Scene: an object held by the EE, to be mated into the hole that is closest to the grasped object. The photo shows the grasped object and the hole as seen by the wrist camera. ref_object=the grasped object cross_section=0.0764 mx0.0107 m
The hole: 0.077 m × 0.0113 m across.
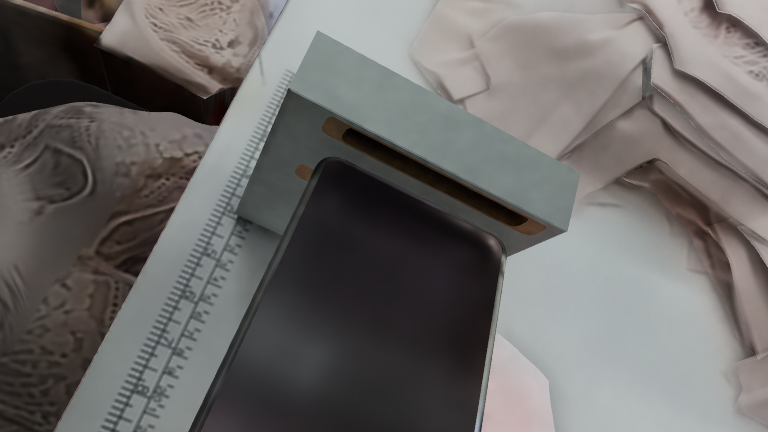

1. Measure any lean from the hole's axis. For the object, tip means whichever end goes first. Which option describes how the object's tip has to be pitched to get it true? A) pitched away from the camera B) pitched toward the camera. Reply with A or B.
B

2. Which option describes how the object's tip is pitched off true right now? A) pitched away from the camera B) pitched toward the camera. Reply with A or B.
A

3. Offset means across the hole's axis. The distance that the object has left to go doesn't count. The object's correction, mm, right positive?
4.9 mm

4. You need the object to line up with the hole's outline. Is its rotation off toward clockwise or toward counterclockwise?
It's off toward counterclockwise.

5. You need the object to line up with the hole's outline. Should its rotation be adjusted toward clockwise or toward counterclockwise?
It should be adjusted toward clockwise.

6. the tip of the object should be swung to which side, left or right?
right

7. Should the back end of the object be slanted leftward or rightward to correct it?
It should be slanted leftward.

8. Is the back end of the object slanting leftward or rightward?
It slants rightward.
